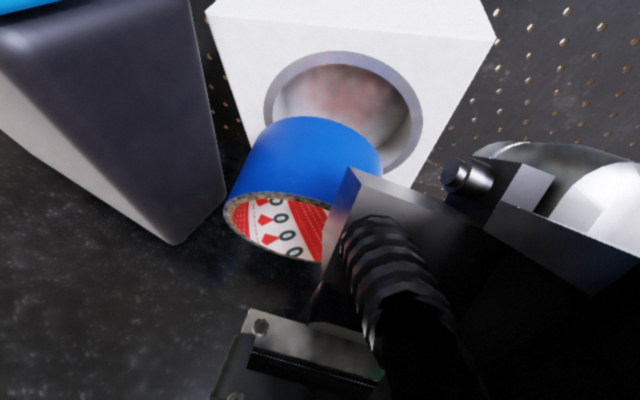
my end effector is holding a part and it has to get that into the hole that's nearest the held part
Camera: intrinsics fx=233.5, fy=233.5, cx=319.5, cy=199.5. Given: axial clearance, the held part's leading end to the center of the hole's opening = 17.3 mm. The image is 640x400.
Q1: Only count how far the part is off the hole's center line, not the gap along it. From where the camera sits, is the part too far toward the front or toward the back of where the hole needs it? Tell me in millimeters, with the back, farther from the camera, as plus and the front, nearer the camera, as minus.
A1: +18.6 mm
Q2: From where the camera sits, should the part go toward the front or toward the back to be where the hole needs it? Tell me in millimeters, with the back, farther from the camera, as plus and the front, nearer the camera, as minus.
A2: -18.6 mm
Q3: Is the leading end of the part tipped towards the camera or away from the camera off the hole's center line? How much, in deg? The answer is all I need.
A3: 1° away
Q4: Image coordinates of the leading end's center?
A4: (316, 170)
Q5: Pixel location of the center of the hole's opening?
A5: (338, 133)
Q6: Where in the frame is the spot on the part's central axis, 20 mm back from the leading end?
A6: (310, 195)
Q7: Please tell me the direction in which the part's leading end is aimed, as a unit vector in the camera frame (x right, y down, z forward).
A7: [0.19, -0.83, 0.53]
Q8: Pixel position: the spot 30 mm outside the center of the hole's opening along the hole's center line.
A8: (331, 170)
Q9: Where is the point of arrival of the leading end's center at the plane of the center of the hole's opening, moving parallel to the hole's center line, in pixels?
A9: (321, 150)
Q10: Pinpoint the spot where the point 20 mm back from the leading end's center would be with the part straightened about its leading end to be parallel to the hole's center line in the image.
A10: (310, 195)
